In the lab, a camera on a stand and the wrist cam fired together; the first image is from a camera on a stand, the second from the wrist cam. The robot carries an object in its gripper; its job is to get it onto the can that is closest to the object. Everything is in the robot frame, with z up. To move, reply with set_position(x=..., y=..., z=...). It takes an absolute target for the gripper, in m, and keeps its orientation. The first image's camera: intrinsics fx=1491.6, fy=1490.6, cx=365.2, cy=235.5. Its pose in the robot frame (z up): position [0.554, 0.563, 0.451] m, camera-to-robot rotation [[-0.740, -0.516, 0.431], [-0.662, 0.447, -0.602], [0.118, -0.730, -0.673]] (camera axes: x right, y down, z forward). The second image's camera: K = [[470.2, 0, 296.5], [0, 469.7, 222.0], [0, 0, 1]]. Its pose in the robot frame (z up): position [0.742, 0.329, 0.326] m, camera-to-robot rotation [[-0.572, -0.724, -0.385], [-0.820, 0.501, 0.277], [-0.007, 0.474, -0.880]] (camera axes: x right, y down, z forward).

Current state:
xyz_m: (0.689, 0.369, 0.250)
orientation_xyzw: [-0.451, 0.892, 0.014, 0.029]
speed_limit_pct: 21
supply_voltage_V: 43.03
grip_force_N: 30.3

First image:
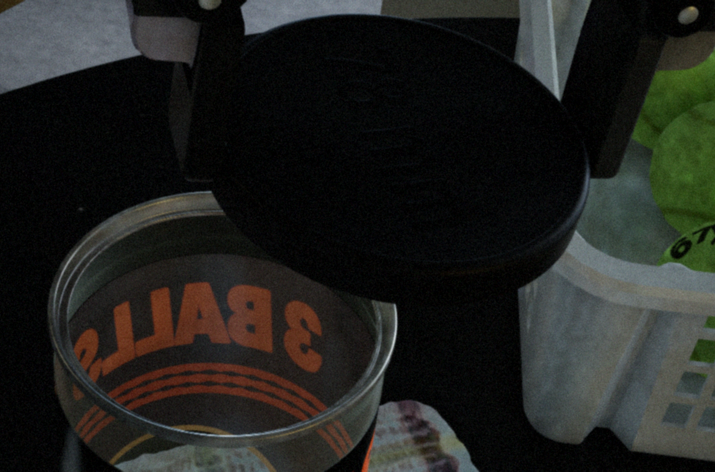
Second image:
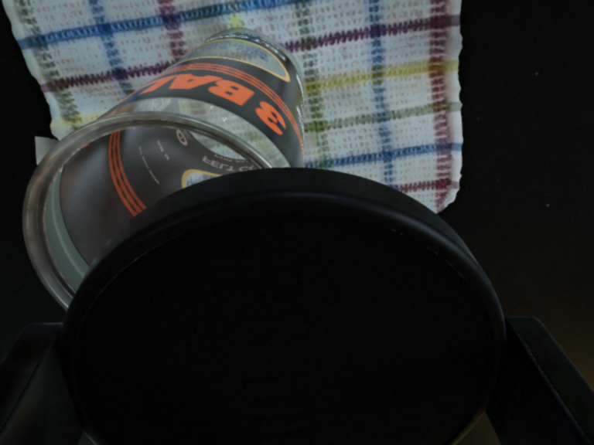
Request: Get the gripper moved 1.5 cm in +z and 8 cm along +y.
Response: set_position(x=0.689, y=0.449, z=0.265)

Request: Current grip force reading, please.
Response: 30.3 N

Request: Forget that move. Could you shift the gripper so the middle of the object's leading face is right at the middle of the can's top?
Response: set_position(x=0.707, y=0.396, z=0.213)
